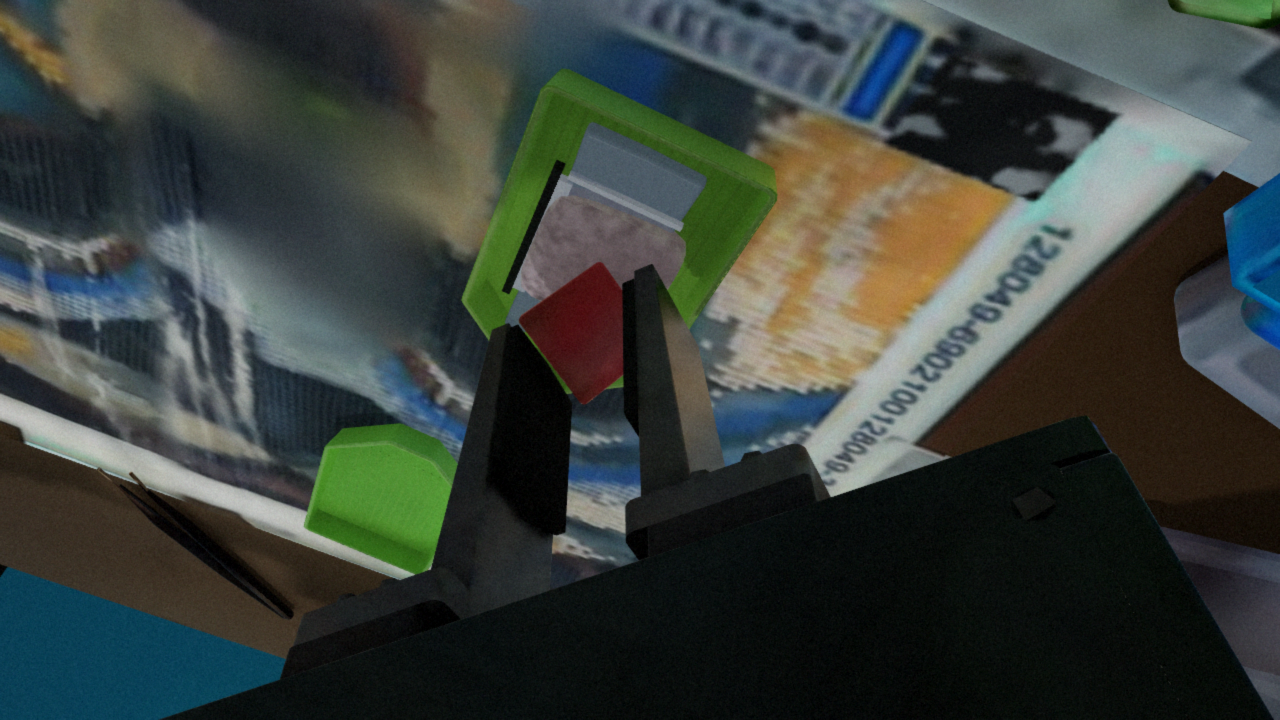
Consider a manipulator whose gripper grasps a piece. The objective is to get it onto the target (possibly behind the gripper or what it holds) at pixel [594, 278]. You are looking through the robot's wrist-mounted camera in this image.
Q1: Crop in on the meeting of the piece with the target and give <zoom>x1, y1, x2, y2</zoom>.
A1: <zoom>460, 150, 810, 500</zoom>
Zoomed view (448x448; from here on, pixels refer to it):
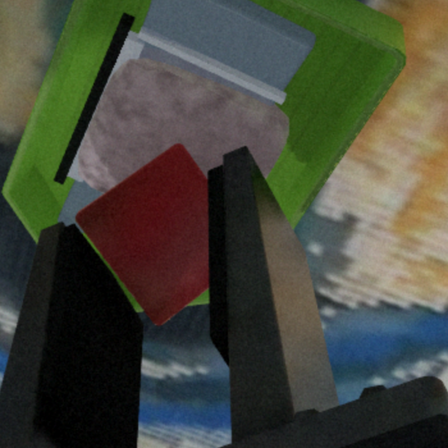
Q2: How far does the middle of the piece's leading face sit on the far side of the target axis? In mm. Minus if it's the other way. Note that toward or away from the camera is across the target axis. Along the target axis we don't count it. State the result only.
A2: +2.8
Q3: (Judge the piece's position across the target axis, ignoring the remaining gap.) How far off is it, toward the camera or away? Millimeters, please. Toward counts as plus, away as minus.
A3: -2.8 mm
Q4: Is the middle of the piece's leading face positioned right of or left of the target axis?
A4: Right
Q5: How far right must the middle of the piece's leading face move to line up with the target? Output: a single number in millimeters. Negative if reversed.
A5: -3.6
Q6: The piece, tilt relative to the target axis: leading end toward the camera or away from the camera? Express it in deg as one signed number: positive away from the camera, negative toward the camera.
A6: +29
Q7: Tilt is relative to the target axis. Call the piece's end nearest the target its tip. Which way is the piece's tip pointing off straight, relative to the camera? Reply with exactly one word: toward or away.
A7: away
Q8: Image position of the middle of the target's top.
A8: (172, 164)
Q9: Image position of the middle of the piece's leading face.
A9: (169, 234)
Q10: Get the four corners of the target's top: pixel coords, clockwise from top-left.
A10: (123, 67), (284, 142), (215, 247), (71, 183)
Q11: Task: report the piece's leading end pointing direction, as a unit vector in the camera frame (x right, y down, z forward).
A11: [0.10, -0.40, 0.91]
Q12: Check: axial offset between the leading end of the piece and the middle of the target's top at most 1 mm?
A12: No
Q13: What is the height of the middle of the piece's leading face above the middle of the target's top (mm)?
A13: 12.2 mm
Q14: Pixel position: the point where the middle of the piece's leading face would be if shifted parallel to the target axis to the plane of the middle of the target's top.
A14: (188, 181)
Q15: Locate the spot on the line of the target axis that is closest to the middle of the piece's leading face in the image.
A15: (152, 217)
